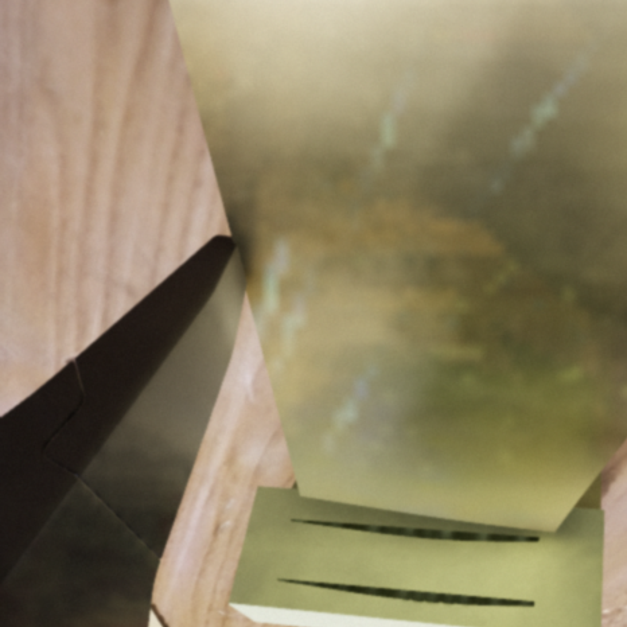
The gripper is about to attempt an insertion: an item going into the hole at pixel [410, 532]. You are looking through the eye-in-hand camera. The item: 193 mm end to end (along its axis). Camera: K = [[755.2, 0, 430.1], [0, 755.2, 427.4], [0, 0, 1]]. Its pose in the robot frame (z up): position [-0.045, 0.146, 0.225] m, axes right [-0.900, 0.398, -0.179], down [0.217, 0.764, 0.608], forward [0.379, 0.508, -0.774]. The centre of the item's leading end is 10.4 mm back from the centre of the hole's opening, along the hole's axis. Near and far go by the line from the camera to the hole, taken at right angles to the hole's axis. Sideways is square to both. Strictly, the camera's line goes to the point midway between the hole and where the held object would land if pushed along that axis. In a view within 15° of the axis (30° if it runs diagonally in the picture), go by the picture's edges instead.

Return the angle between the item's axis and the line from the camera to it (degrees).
18°
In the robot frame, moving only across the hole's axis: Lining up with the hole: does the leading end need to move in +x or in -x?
+x
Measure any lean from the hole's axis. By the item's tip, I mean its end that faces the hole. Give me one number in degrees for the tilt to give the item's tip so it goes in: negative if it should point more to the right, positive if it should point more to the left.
-10°
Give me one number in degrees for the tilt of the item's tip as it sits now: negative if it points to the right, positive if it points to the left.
+10°
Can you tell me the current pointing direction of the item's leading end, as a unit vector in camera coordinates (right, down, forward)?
[-0.07, 0.41, 0.91]
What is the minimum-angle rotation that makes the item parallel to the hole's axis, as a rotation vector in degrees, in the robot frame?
[3, 5, 12]
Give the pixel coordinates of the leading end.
[427, 514]
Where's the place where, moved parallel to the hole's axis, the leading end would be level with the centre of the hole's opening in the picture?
[432, 526]
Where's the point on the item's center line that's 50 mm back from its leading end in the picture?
[441, 455]
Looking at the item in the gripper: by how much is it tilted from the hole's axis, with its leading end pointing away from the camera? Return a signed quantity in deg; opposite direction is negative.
+8
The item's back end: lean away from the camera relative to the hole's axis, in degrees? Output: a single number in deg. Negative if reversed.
-8
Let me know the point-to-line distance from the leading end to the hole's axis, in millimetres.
7.5 mm
